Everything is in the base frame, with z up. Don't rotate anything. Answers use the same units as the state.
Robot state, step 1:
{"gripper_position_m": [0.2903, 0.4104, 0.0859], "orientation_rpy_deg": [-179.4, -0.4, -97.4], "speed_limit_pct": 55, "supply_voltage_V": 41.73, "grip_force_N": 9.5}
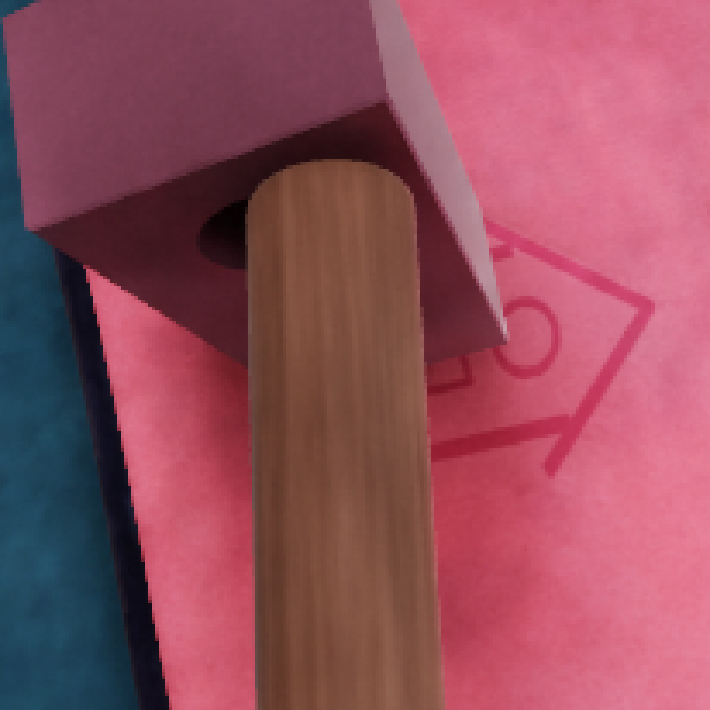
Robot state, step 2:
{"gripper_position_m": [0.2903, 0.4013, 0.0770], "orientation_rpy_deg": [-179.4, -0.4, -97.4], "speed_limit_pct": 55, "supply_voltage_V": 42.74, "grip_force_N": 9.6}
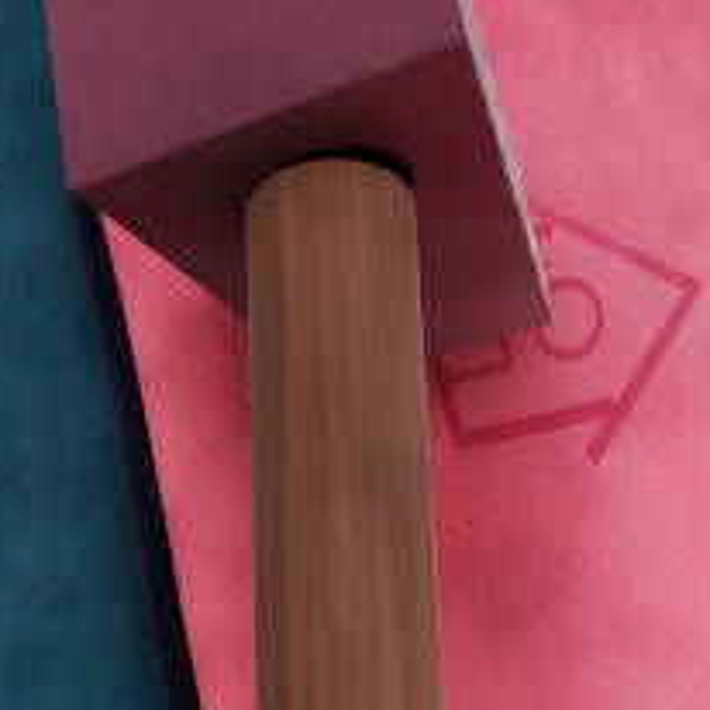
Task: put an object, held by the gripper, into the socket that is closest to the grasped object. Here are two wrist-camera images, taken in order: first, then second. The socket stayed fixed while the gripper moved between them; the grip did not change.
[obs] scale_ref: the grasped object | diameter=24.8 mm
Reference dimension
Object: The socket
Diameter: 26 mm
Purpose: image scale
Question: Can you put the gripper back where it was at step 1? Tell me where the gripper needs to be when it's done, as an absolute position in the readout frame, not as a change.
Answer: [0.2903, 0.4104, 0.0859]
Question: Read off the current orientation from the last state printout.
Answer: [-179.4, -0.4, -97.4]
